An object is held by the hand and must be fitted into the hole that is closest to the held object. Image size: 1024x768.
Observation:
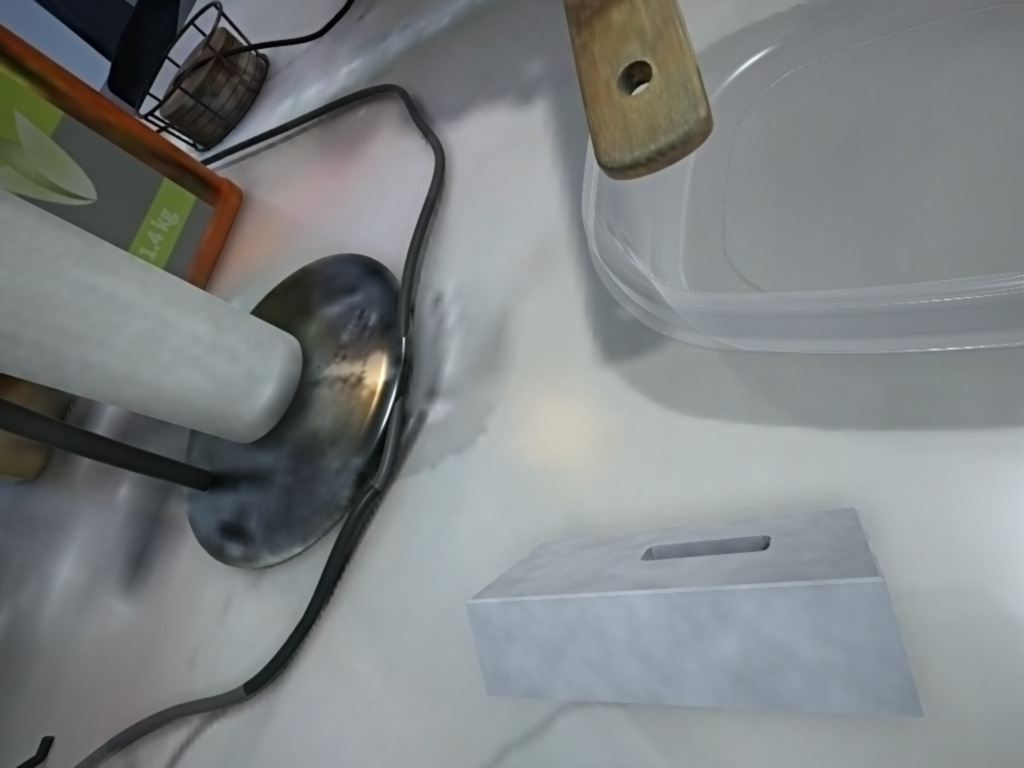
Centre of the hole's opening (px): [703, 548]
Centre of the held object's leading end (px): [659, 163]
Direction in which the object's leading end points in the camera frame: [0.15, 0.96, -0.25]

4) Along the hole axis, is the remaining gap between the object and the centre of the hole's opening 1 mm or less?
No
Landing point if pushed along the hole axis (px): [762, 545]
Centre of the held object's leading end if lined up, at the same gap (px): [608, 189]
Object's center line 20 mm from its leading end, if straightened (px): [635, 75]

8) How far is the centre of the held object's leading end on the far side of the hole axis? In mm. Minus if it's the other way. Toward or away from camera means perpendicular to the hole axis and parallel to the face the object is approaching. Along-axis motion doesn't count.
-3.7

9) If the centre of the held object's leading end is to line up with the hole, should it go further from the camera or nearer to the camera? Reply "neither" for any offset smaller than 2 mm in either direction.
Further

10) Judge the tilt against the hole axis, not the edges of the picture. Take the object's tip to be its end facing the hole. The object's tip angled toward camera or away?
toward

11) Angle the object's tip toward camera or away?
away

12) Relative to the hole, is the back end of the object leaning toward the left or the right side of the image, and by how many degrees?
Toward the right side, 2 degrees
